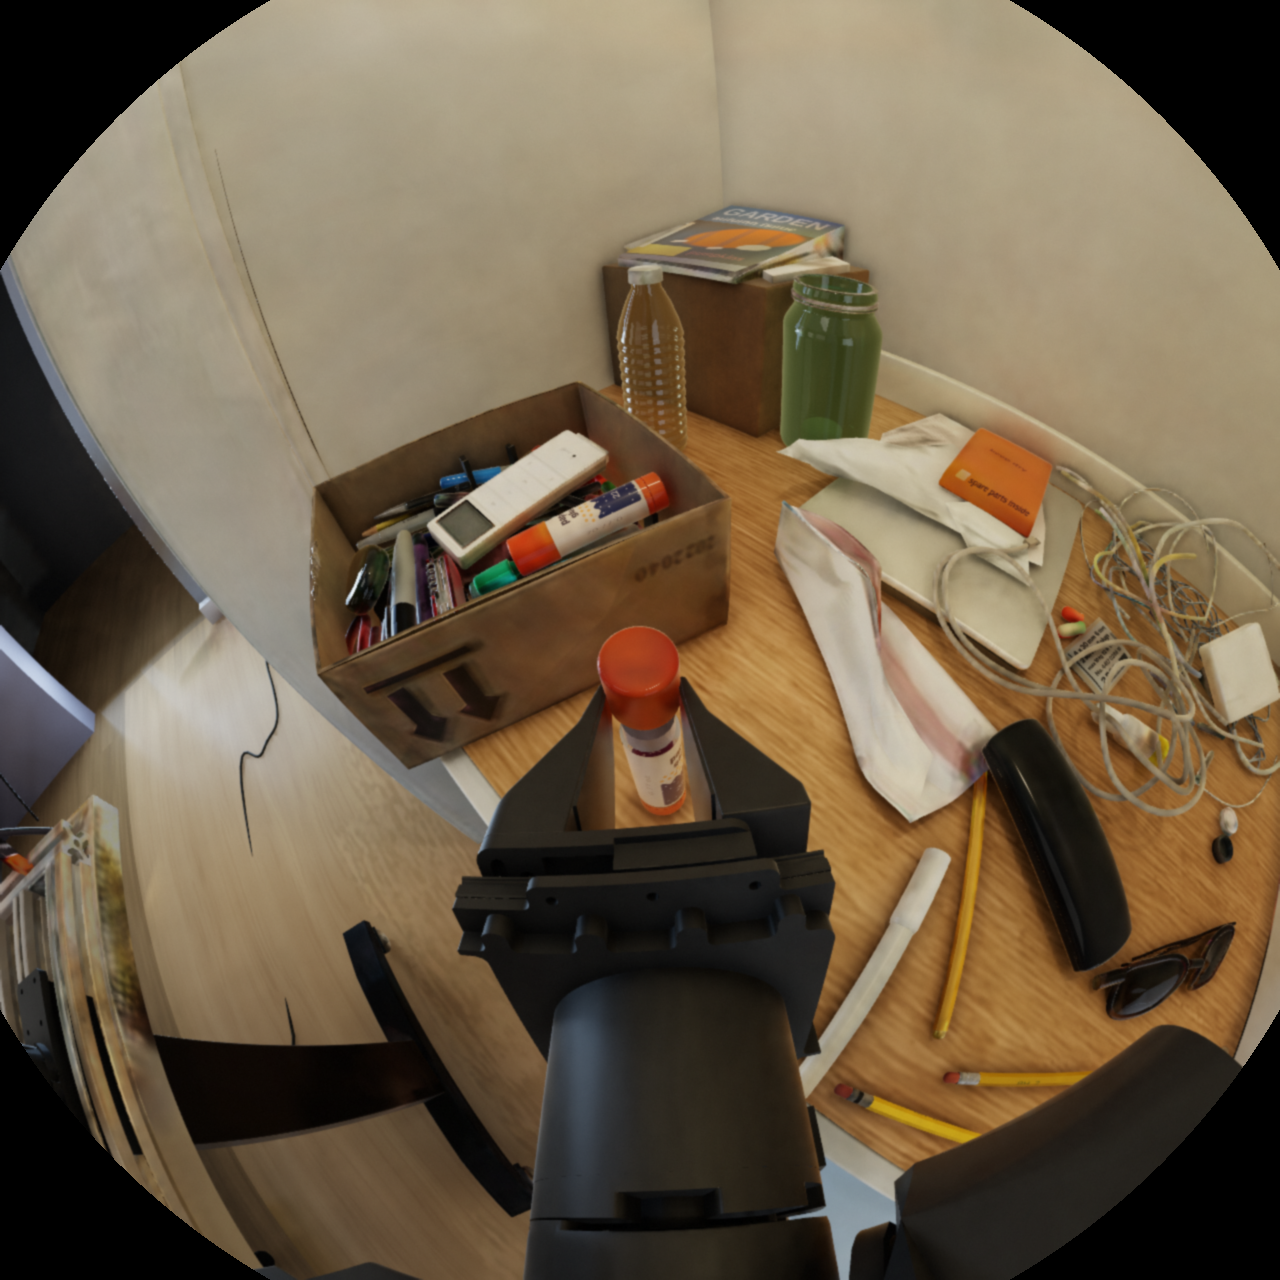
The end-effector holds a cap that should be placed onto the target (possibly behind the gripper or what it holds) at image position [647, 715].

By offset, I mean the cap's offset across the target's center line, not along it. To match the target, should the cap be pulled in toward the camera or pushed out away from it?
Pushed out
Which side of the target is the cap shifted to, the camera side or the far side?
The camera side, 2.1 mm.
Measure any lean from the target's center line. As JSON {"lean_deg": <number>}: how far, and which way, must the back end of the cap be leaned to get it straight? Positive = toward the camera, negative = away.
{"lean_deg": -6}
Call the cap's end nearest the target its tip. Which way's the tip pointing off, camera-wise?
Away from the camera.
